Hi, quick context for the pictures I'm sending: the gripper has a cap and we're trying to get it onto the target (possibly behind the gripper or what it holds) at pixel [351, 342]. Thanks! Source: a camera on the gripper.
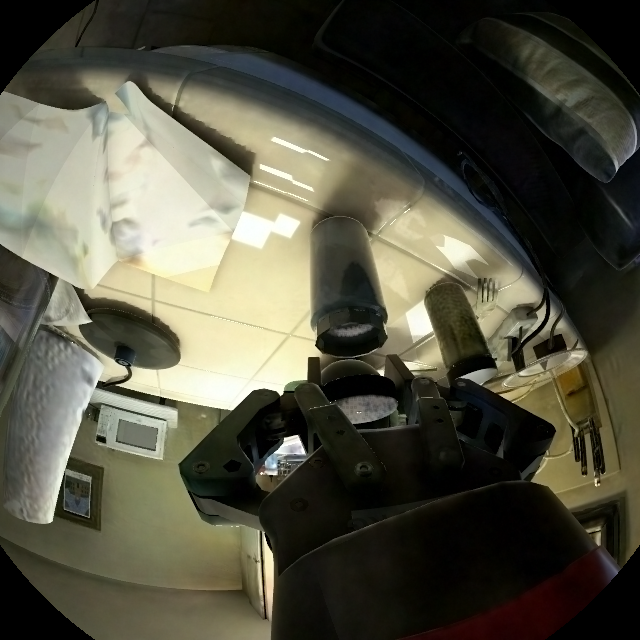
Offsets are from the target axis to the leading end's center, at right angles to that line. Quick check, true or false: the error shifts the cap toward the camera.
False
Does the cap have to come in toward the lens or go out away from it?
in
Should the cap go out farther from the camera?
No
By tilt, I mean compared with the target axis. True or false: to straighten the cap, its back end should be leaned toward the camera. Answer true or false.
false
